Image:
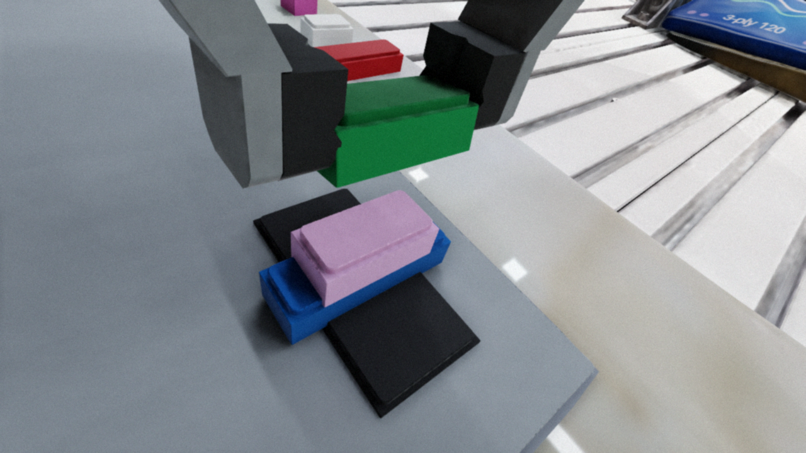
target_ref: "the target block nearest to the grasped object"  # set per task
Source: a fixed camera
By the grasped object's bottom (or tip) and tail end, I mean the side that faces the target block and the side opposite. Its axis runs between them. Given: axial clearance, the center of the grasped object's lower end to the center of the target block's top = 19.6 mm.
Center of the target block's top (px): (370, 224)
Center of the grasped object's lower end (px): (386, 150)
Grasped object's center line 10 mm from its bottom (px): (390, 99)
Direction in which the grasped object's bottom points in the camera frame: [-0.10, 0.81, 0.58]
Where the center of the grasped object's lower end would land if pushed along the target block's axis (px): (372, 217)
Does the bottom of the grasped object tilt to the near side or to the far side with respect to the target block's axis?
Near side
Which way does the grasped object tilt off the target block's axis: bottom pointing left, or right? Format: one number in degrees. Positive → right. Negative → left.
6
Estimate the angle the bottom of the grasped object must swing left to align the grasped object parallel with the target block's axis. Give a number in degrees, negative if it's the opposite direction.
6
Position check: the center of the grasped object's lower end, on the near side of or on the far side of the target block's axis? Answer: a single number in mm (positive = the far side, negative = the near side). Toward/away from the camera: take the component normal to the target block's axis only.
2.4
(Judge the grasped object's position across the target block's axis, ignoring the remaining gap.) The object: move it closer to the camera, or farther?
Closer
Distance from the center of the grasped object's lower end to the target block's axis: 2.4 mm
